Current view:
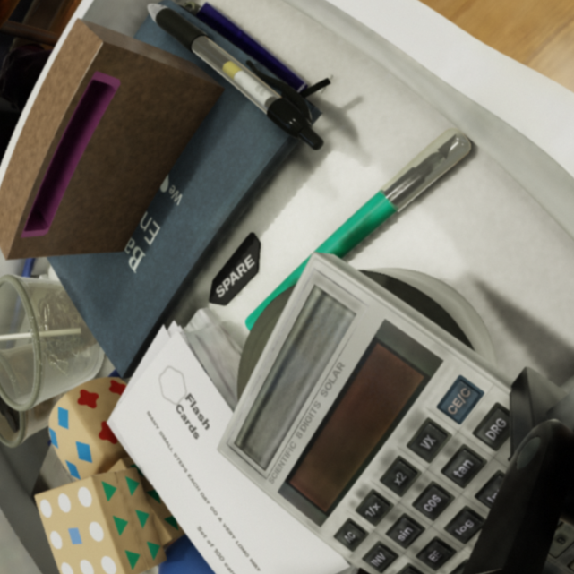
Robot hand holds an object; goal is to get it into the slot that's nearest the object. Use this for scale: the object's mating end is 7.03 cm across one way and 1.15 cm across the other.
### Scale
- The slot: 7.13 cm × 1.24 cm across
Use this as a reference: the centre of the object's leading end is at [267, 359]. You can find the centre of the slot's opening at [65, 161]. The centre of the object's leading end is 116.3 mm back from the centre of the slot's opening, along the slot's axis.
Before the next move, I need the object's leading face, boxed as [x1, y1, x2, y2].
[215, 251, 332, 449]
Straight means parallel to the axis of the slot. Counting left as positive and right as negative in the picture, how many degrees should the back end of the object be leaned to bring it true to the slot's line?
9°
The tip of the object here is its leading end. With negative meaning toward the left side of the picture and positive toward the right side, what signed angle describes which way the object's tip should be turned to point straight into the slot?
+9°
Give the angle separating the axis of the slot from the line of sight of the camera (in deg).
42
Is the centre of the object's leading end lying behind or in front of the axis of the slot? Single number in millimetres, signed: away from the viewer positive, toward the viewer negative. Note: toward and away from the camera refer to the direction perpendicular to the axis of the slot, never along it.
-4.8
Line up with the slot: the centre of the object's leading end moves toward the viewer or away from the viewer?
away
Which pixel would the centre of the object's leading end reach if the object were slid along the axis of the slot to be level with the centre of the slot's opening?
[85, 133]
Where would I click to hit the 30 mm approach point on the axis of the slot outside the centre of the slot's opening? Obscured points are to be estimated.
[95, 205]
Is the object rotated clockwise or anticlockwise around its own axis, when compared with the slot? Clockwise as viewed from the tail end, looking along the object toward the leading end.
anticlockwise
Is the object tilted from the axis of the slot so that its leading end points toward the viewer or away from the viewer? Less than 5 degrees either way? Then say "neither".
away
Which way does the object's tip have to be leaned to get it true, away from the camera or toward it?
Toward
